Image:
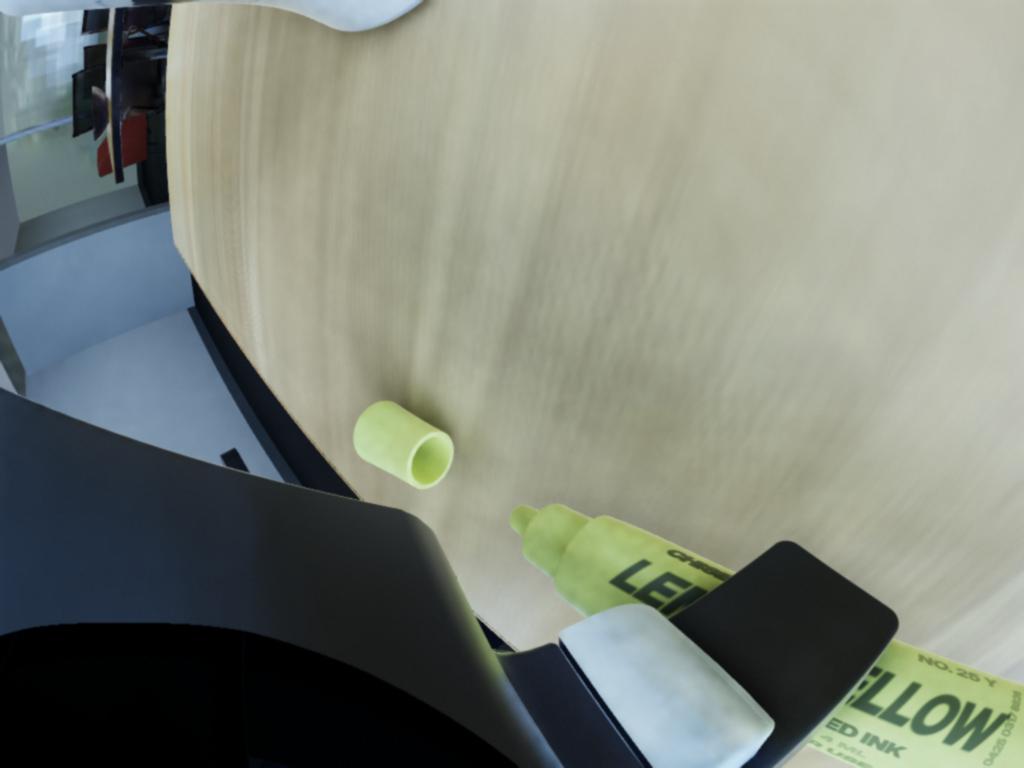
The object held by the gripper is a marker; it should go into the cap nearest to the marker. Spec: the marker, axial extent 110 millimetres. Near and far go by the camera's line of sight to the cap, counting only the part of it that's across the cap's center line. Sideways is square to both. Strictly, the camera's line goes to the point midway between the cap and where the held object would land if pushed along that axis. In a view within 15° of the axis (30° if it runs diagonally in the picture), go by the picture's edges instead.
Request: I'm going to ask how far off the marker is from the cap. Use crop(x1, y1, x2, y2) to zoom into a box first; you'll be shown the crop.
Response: crop(260, 220, 710, 670)
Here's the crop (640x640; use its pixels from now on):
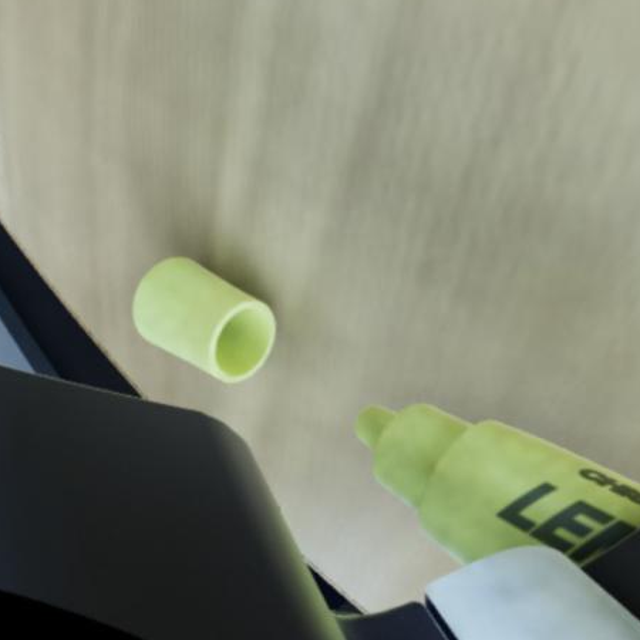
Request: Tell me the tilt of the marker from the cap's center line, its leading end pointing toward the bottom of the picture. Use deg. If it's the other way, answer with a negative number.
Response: -4
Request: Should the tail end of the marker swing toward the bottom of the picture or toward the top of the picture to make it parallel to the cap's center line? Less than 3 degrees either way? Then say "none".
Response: Up
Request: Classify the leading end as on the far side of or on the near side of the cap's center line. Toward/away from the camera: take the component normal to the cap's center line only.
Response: Near side
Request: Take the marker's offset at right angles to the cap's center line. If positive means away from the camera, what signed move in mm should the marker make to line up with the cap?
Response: +8.7 mm
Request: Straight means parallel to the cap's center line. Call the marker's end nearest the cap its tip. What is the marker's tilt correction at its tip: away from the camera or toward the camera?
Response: The tip needs 9° toward the camera.
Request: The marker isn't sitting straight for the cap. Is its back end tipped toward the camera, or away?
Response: Toward
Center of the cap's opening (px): (243, 342)
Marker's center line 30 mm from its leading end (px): (538, 522)
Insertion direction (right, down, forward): [-0.77, -0.26, 0.58]
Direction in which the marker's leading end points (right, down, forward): [-0.66, -0.23, 0.71]
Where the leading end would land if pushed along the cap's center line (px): (210, 333)
